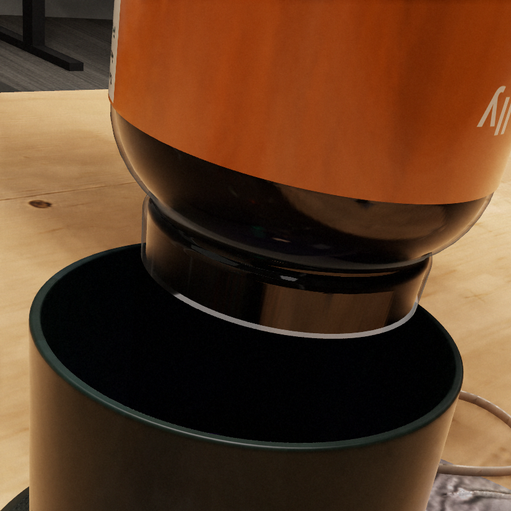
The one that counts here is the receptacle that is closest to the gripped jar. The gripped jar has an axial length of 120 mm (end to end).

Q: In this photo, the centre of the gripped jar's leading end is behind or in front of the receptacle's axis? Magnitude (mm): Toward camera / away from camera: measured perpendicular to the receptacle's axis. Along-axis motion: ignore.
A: 16 mm behind
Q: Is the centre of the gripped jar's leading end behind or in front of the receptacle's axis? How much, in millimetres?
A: 16 mm behind
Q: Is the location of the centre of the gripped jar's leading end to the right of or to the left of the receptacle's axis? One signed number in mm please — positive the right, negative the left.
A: 3
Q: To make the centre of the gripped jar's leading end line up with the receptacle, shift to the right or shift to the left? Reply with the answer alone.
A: left
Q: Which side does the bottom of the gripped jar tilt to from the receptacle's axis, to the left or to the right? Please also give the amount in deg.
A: 1° left
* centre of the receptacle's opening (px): (259, 324)
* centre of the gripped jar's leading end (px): (284, 270)
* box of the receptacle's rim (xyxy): [41, 242, 454, 441]
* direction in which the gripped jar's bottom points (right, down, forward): [-0.23, 0.84, 0.50]
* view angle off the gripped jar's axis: 67°
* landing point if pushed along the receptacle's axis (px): (281, 291)
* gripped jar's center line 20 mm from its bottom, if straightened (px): (300, 174)
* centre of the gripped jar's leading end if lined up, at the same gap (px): (262, 301)
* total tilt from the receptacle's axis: 1°
